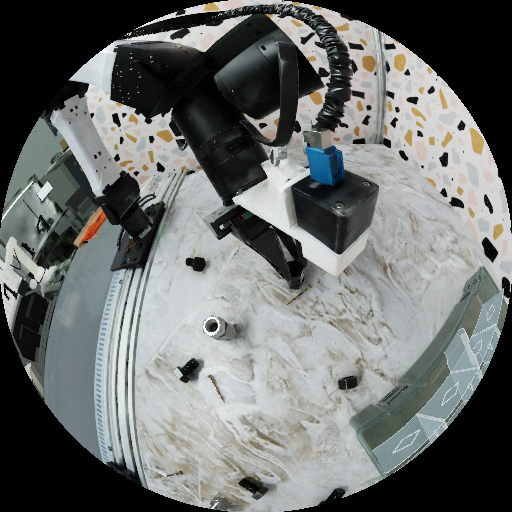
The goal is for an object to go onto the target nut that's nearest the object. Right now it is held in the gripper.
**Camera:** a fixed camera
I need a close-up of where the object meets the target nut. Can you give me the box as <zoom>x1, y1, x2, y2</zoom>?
<zoom>250, 220, 350, 320</zoom>
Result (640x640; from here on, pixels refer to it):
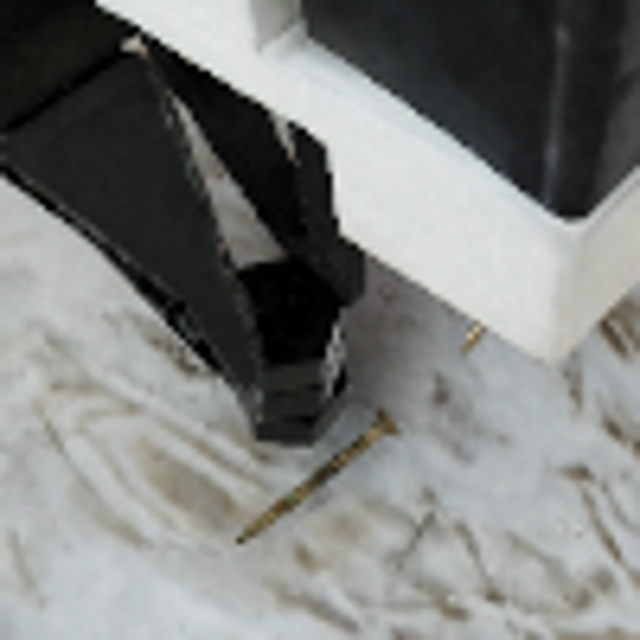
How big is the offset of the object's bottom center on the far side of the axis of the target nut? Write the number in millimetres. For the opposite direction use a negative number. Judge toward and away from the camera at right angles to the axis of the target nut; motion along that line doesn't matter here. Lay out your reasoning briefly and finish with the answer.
Bottom at (279, 339), target nut at (281, 343)
Gap along the axis ≈ 2.5 mm
Pushed straight on, it lands at (279, 346)
Its miss has a component of 3.0 px towards the camera
Scale that way ≈ 4.7 px/mm
Offset = 3.0 / 4.7 = 0.6 mm
Final answer: -0.6
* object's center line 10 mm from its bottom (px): (279, 315)
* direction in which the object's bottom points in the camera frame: [0.19, 0.51, 0.84]
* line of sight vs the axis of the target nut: 29 deg
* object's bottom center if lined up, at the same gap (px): (281, 336)
